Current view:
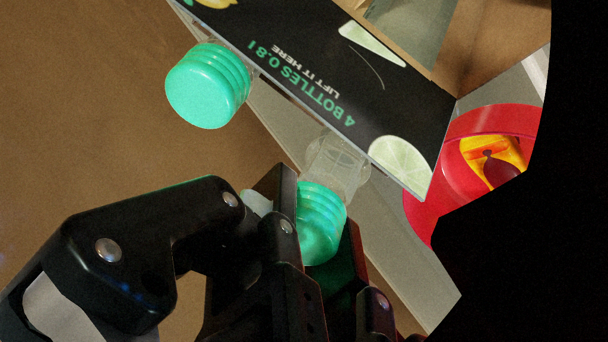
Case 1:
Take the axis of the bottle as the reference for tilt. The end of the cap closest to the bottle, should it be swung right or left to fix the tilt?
It should be swung right.
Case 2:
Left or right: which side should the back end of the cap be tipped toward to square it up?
Left
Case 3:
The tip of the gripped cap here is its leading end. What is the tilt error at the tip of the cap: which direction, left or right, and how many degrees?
Left, 7°
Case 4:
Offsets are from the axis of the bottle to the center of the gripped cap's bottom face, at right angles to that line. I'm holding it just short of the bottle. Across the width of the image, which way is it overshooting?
To the left.
